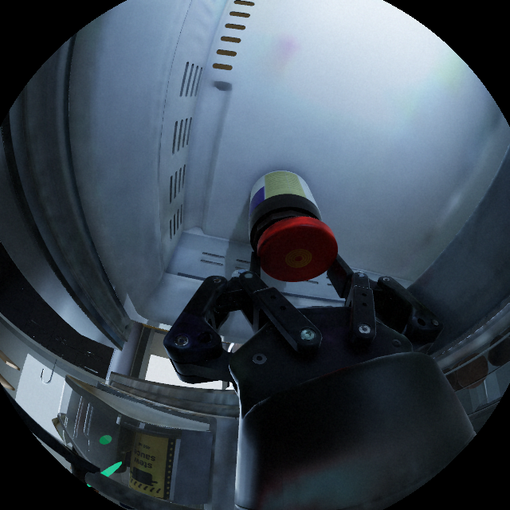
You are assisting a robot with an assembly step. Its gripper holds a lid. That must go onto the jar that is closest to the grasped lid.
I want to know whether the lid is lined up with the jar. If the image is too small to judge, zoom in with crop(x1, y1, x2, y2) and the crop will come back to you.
crop(220, 120, 390, 290)
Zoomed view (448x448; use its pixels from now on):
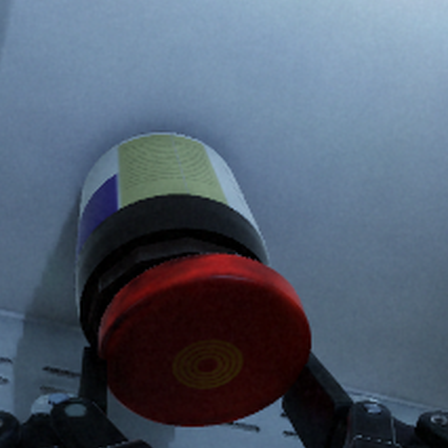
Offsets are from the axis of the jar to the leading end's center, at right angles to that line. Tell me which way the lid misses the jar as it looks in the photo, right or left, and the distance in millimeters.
Right, 6.4 millimeters
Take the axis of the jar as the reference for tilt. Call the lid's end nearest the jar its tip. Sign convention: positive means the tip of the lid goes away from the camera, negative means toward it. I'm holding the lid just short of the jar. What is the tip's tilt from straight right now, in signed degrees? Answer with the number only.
-2
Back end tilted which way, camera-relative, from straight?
Away from the camera.
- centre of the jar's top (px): (180, 329)
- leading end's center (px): (203, 338)
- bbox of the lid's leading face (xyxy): [98, 253, 303, 404]
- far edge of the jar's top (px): (191, 389)
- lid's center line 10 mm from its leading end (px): (207, 362)
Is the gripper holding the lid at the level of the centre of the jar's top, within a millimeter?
no
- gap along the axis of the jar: 4.5 mm
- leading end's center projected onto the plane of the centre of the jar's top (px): (201, 329)
